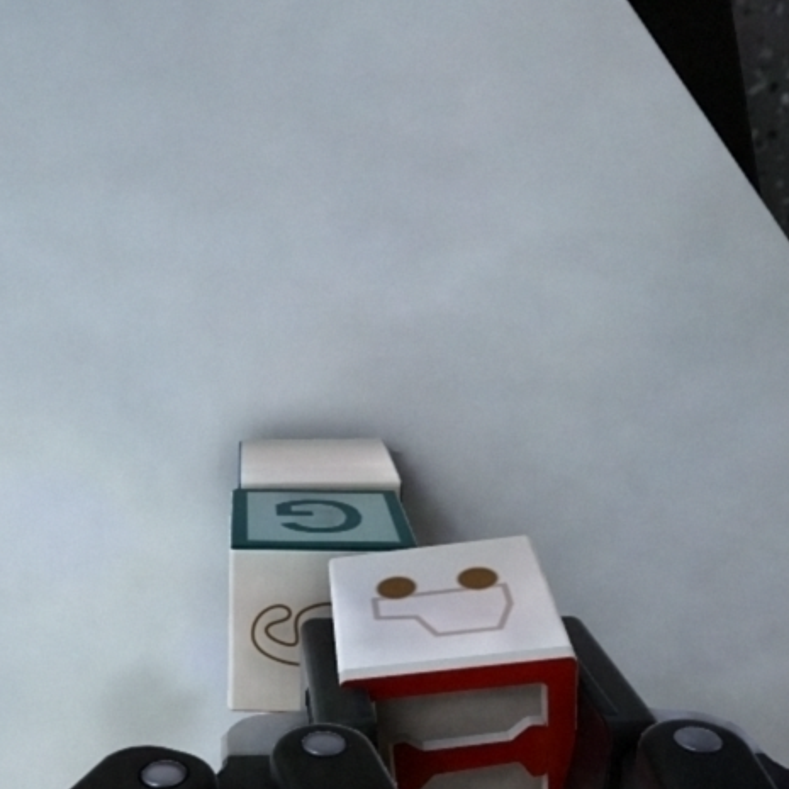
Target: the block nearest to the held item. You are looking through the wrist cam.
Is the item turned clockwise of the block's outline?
No.
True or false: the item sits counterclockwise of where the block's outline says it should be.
True.
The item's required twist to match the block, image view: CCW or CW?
CW
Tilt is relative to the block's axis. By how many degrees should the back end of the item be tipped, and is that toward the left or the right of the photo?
4°, toward the right.
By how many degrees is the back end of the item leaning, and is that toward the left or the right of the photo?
4°, toward the left.
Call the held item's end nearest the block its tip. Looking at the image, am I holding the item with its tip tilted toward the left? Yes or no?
No
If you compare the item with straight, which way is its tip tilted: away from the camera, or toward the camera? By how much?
Toward the camera, 10 degrees
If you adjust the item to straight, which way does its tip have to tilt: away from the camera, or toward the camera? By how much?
Away from the camera, 10 degrees
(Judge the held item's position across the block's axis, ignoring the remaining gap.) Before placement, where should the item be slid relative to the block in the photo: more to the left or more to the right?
It should be slid more to the left.
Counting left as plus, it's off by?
-18 mm
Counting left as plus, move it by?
18 mm
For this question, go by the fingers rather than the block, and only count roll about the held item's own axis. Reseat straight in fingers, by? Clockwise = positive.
+9°
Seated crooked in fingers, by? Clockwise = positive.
-9°
